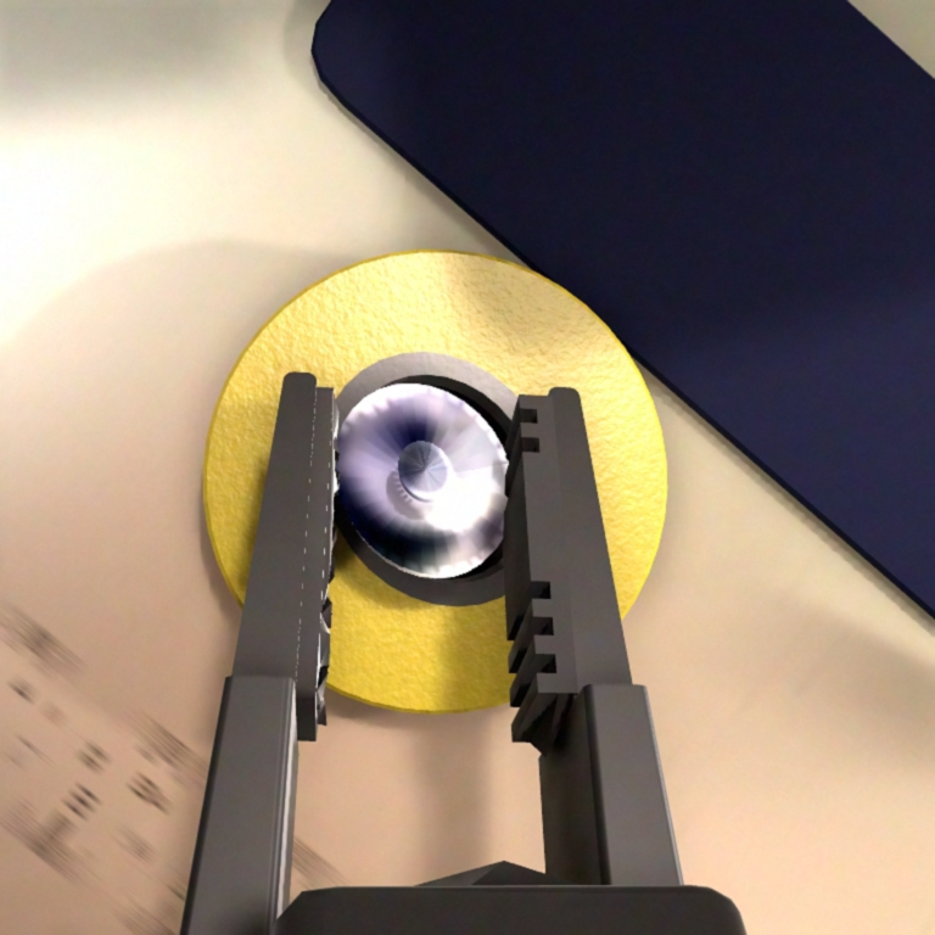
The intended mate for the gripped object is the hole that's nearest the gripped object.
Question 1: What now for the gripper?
Shift the gripped object 3 mm right. Then push it straight in.
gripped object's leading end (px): [423, 488]
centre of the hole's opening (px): [440, 478]
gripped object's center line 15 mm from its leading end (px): [431, 481]
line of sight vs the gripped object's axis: 5°
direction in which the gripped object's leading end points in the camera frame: [-0.10, 0.08, 0.99]

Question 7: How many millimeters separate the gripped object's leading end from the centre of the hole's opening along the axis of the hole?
Hard to tell from nearly end-on: probably 2 to 17 mm. A look from the side would help.
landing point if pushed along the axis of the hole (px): [420, 489]
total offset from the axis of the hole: 3 mm
